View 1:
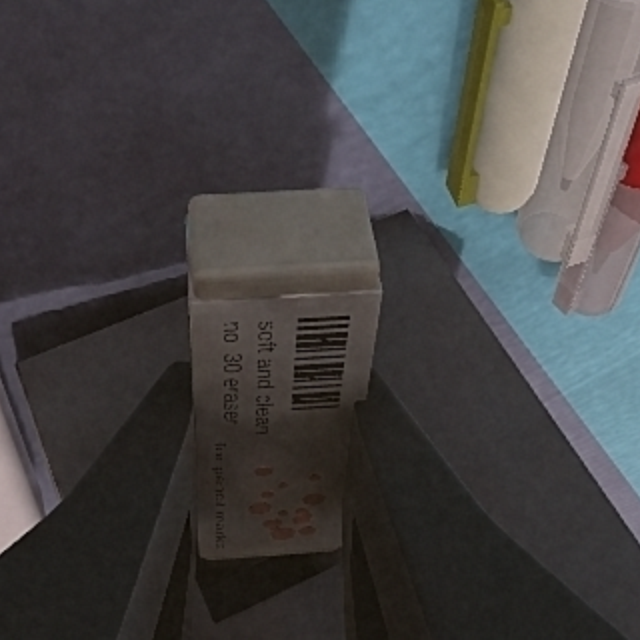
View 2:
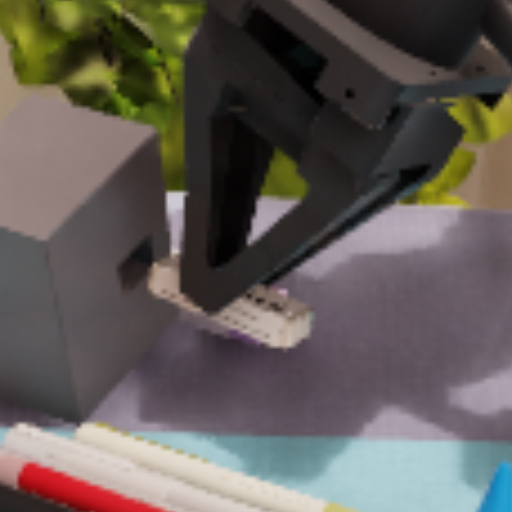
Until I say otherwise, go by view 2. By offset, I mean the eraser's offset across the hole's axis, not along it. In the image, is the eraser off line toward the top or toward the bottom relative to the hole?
Toward the top

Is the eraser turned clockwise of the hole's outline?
Yes.

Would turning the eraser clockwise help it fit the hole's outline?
No.

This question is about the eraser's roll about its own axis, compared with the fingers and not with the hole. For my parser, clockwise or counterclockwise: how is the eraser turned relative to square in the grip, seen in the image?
counterclockwise

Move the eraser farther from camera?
Yes

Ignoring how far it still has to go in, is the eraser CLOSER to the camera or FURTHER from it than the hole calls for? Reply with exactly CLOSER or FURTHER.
CLOSER

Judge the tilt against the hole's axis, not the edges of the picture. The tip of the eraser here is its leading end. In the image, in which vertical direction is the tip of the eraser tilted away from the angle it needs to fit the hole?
Up

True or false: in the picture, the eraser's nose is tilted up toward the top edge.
True

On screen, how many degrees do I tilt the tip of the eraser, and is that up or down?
5°, down
